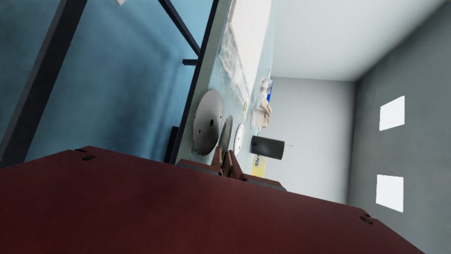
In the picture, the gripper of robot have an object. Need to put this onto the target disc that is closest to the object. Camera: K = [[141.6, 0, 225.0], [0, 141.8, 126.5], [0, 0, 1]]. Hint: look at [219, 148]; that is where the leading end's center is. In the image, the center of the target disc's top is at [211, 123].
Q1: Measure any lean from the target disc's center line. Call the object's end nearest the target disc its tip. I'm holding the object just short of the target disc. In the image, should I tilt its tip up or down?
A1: Down

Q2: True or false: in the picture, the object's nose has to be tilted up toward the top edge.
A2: False

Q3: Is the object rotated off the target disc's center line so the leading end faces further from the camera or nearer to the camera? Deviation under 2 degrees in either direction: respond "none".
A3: Nearer

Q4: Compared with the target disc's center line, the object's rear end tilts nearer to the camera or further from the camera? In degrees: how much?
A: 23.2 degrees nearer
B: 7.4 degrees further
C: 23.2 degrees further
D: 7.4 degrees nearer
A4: C

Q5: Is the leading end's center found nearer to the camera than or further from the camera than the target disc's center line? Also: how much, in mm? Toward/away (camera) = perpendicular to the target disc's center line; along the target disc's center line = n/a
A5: Hard to tell from this view: probably between 13.0 mm nearer and 2.0 mm further. A closer look or another angle would help.
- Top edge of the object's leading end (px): [226, 117]
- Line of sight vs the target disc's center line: 66.4 degrees
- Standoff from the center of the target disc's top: 19.7 mm
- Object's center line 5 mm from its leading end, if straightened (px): [222, 149]
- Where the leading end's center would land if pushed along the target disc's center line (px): [206, 145]
